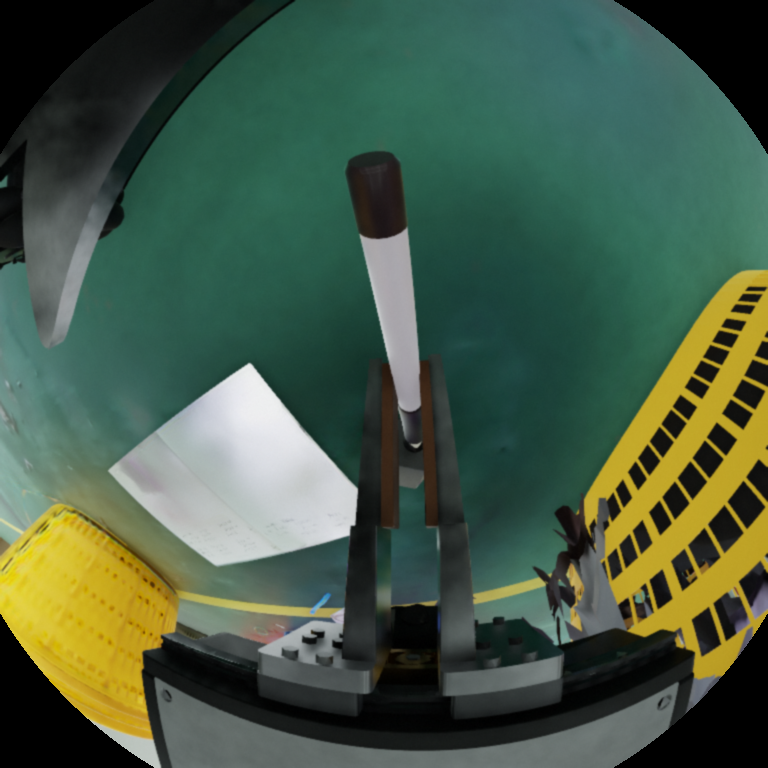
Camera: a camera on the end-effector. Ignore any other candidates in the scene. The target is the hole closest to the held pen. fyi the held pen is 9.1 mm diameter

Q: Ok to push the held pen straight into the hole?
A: Not yet. Tilt the held pen's rear end 7 degrees right and 4 degrees farther from the camera, pivoting on its leading end. Move the held pen 1.9 mm left and 3.2 mm farther from the camera. Then push it straight in.
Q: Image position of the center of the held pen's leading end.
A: [416, 447]
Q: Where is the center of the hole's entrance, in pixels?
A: [414, 441]
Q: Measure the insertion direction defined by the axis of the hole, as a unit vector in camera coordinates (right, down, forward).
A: [0.00, 0.49, 0.87]
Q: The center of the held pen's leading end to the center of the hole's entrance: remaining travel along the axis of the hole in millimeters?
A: 1.1 mm
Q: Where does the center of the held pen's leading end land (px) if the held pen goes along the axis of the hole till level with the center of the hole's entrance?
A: [416, 448]
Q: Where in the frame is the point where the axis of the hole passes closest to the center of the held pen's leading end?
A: [414, 440]
